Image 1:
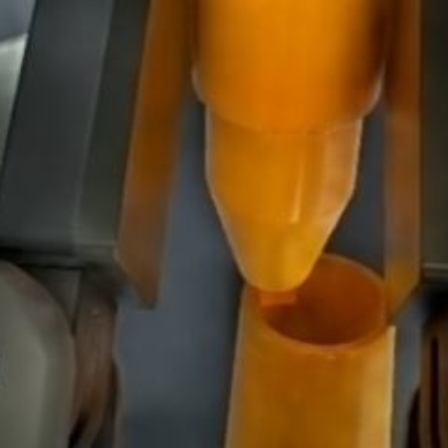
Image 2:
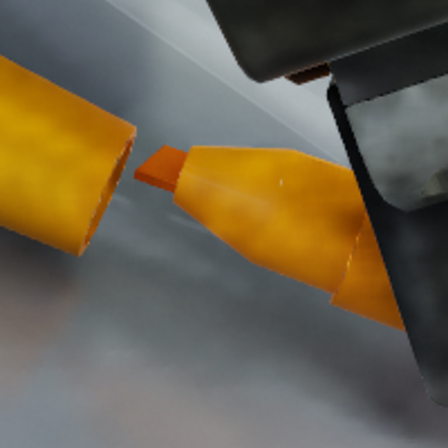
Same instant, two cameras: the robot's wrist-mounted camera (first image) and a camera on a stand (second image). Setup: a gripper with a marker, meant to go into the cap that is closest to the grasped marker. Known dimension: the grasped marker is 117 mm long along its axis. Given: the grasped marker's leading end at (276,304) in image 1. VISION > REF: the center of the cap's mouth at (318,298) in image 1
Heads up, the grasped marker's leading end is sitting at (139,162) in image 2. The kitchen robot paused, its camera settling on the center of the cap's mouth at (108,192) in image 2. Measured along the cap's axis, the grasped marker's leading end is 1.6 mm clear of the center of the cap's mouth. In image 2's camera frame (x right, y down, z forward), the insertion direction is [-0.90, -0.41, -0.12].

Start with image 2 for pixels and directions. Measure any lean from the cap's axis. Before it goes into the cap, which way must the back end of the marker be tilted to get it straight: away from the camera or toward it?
The back end must be tilted 2° away from the camera.

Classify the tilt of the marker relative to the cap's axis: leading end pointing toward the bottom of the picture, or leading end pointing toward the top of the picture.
down

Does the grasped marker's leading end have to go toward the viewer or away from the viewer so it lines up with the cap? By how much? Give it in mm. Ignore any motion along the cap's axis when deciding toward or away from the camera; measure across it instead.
toward, 3.0 mm

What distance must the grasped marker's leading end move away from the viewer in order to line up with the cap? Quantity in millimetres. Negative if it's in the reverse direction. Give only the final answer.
-3.0

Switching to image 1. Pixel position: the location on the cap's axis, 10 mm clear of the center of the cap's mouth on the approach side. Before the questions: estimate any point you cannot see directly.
(324,215)

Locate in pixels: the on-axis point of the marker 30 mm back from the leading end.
(293,41)

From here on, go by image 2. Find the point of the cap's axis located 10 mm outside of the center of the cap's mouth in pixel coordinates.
(189,230)

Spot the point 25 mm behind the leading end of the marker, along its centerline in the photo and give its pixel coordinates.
(344,237)

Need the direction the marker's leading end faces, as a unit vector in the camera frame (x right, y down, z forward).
[-0.94, -0.33, -0.08]

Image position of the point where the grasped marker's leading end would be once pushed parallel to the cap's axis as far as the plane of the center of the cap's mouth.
(126,156)

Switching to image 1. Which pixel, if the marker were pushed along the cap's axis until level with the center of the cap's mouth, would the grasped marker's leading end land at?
(275,317)

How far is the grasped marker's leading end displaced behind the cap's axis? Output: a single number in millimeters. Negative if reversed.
-3.5

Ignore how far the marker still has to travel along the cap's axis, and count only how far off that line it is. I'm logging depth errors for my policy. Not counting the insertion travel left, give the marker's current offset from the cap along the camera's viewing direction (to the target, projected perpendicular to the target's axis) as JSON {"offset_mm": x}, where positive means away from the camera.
{"offset_mm": -3.5}

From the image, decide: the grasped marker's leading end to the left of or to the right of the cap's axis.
left

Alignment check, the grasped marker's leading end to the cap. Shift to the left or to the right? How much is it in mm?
right, 4.2 mm
